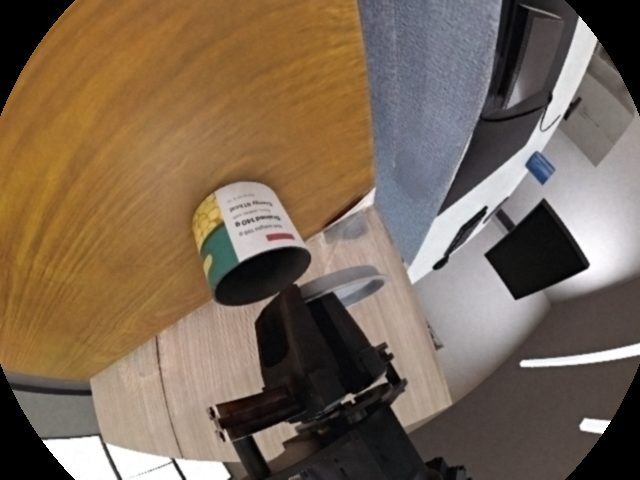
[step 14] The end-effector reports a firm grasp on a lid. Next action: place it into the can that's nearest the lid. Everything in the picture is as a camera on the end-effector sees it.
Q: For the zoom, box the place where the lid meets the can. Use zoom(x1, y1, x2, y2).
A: zoom(180, 50, 490, 360)
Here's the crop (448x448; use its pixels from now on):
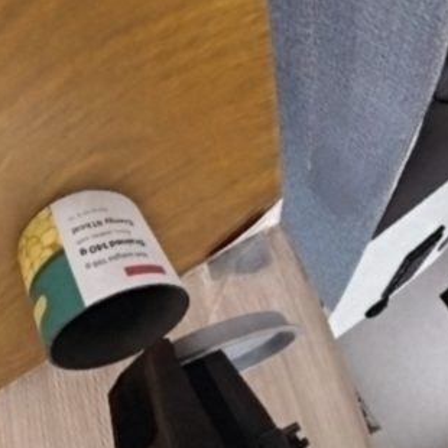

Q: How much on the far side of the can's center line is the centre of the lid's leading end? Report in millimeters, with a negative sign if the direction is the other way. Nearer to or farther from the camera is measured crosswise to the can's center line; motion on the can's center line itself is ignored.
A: -3

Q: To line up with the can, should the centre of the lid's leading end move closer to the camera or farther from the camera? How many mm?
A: farther, 3 mm

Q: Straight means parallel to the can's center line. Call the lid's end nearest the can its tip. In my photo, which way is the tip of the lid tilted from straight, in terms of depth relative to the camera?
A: Toward the camera

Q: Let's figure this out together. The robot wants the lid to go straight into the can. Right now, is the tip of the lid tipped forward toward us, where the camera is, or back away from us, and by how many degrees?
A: Forward toward us, 2 degrees.

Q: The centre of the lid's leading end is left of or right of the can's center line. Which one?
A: right

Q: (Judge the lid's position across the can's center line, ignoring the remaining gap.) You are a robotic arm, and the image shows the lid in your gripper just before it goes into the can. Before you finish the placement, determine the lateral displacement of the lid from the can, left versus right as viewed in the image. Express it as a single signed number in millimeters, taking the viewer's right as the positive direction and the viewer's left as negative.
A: +30 mm

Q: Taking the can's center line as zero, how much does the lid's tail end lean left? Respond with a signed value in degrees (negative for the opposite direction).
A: 10

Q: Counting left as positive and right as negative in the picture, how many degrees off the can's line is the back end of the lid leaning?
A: 10°
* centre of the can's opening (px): x=121, y=333
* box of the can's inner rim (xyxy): [49, 286, 186, 369]
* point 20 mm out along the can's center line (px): x=141, y=374
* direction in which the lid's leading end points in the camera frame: [-0.33, -0.84, 0.43]
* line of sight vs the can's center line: 66°
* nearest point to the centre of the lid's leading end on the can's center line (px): x=146, y=385
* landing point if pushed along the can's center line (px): x=184, y=297
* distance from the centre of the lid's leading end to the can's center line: 30 mm
